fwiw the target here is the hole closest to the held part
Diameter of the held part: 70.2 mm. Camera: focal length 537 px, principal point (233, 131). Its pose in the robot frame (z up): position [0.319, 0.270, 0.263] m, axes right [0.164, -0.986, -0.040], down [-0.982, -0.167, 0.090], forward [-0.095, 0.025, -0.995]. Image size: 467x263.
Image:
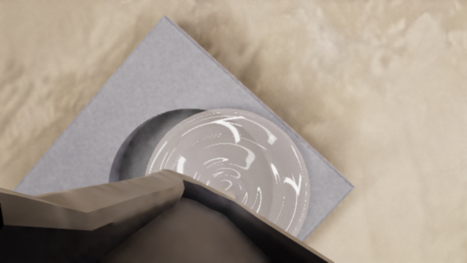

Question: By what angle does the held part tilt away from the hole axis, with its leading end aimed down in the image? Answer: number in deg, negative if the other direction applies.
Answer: 0
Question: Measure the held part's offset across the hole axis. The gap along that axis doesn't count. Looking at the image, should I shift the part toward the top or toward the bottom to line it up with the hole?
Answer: Shift it toward the bottom of the image.
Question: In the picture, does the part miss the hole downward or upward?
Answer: It misses upward in the picture.
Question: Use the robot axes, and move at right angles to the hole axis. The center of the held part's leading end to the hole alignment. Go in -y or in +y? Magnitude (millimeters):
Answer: +y, 15.6 mm
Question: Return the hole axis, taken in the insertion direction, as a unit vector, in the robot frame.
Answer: [0.00, 0.00, -1.00]
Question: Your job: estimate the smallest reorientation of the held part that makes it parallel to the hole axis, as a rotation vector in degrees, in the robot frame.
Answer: [1, 0, 0]
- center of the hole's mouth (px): (190, 191)
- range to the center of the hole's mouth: 23.5 cm
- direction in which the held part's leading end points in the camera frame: [0.06, -0.09, 0.99]
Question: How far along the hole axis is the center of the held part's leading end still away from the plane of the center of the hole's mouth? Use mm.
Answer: Can't tell exactly when looking along the axis: about 0 to 21 mm. A look from the side would settle it.
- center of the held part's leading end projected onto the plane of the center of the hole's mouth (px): (227, 189)
